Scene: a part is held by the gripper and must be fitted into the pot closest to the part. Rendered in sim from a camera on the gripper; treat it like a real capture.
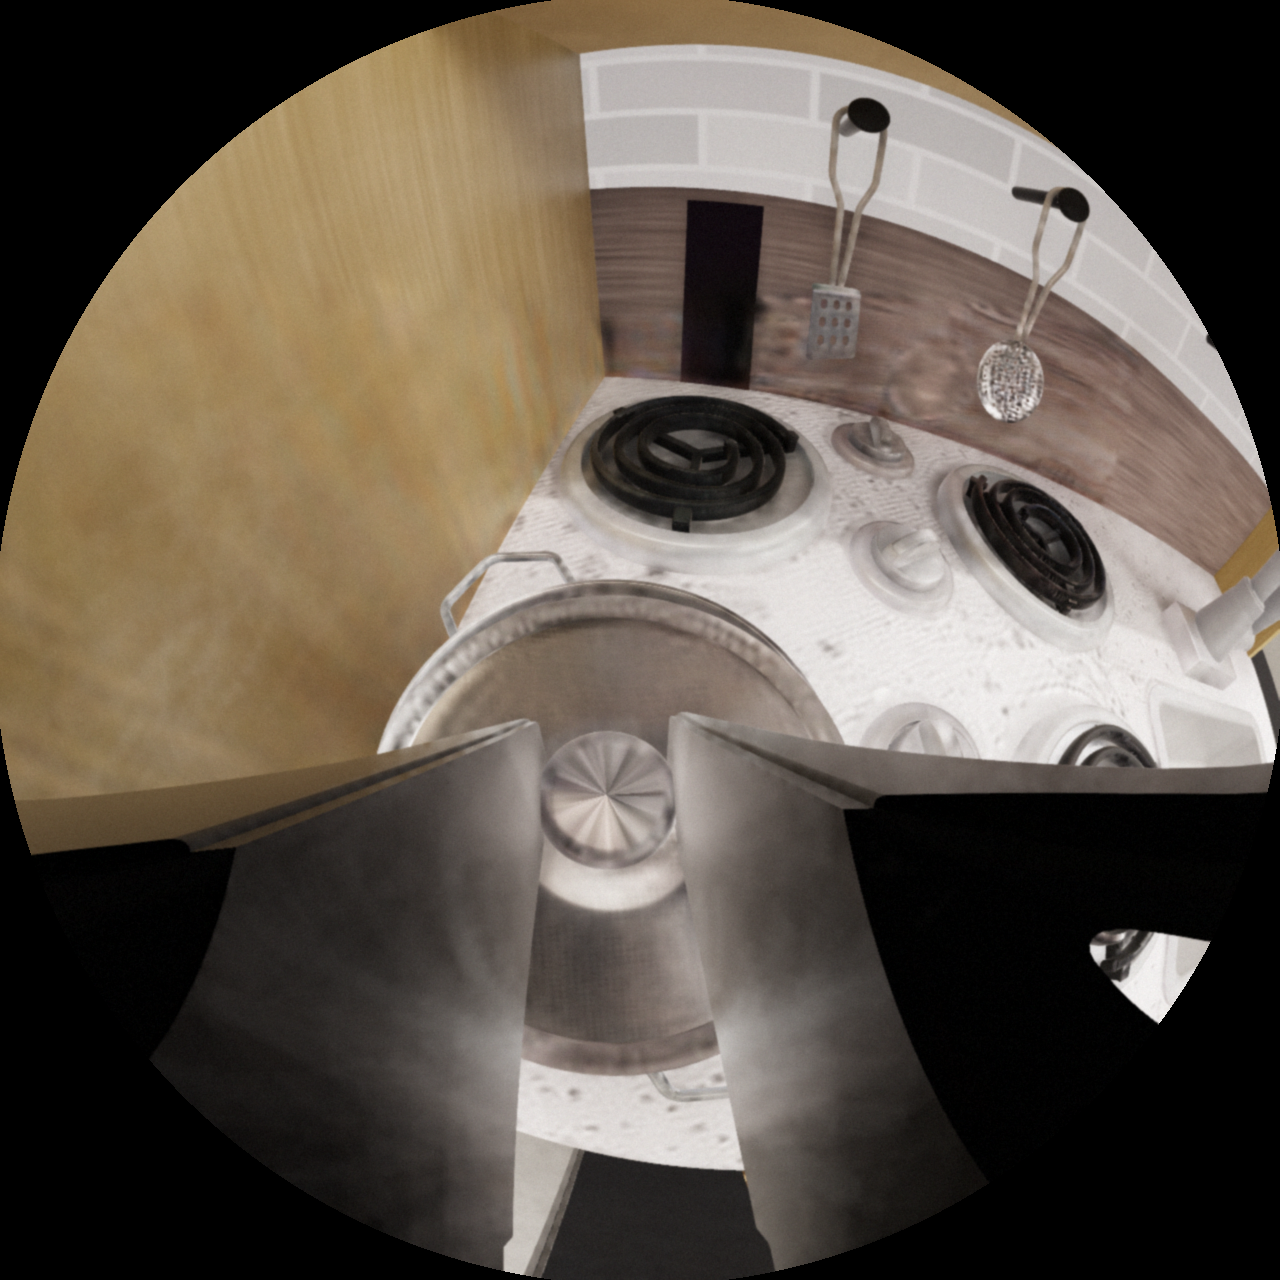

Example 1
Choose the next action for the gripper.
Swing the part's tail end 4 degrees to the left, pivoting on its lower end. Shift the part 4 mm to the left and 8 mm toward the top of the picture. Then push it straight in.
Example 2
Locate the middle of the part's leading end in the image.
[610, 815]
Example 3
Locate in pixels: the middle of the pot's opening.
[593, 782]
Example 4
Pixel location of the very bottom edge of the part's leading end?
[608, 1074]
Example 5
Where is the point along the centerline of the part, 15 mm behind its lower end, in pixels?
[607, 798]
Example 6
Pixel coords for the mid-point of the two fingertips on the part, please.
[600, 740]
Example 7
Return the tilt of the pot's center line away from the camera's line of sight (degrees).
15 degrees
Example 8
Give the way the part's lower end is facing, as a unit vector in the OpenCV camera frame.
[-0.03, 0.53, 0.84]
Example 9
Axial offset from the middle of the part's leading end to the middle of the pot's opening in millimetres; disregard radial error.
7 mm
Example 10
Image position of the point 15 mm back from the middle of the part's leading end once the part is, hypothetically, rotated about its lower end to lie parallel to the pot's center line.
[600, 799]
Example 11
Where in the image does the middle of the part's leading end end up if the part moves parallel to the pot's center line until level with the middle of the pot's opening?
[613, 821]
